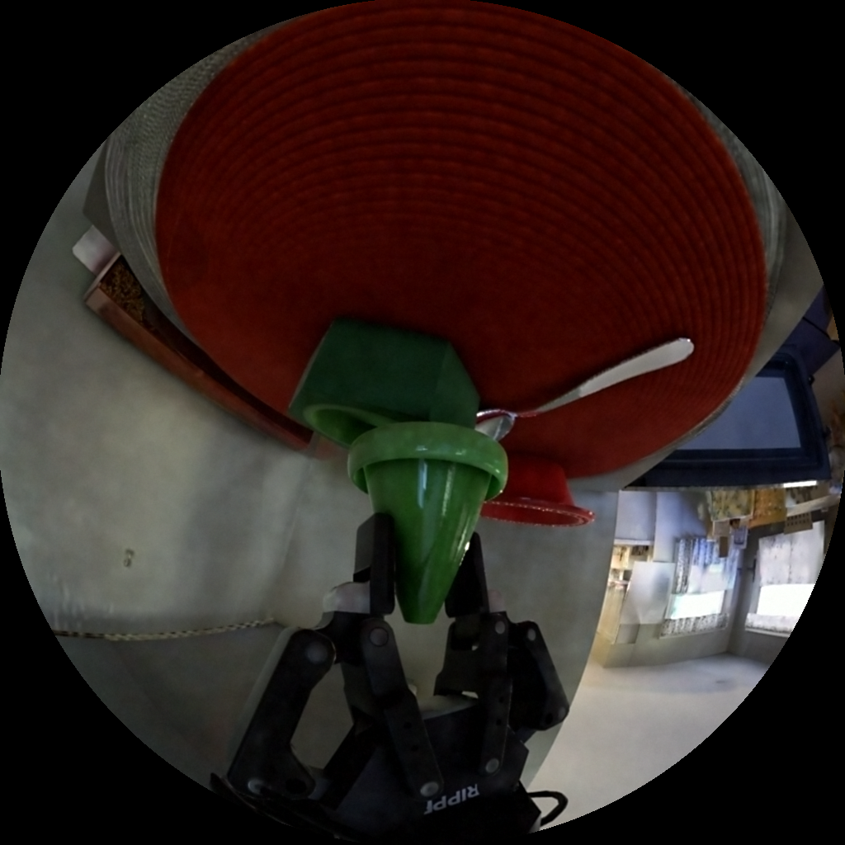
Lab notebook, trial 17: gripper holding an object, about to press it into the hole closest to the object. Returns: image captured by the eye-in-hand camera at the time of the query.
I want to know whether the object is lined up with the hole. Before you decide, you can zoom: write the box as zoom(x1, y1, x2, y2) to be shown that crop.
zoom(130, 300, 610, 780)
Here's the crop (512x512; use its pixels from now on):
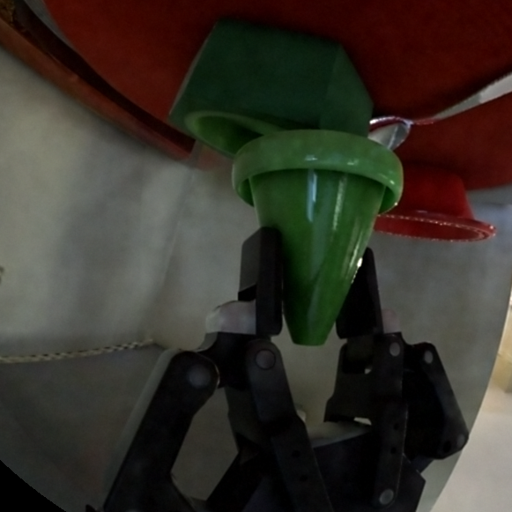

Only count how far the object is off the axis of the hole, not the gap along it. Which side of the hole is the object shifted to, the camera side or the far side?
The camera side, 29.5 mm.

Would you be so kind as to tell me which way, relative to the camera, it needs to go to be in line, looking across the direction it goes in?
Away from the camera

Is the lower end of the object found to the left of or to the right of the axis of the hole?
Right

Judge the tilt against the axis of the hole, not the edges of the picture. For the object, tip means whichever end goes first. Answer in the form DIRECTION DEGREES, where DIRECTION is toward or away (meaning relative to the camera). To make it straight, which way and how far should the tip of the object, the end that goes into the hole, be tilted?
toward 12

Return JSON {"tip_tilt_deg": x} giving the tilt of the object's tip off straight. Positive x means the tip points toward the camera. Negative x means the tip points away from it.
{"tip_tilt_deg": -12}

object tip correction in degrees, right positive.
9
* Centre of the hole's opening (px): (257, 147)
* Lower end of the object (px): (318, 171)
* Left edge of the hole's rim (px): (194, 128)
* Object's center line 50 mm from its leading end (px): (311, 293)
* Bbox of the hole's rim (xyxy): [192, 116, 325, 170]
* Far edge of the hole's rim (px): (258, 162)
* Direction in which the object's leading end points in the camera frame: [0.05, -0.85, 0.52]
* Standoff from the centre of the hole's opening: 10.9 mm
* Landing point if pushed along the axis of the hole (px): (323, 147)
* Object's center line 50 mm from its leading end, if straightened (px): (288, 288)
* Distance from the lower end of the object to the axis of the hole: 41.9 mm
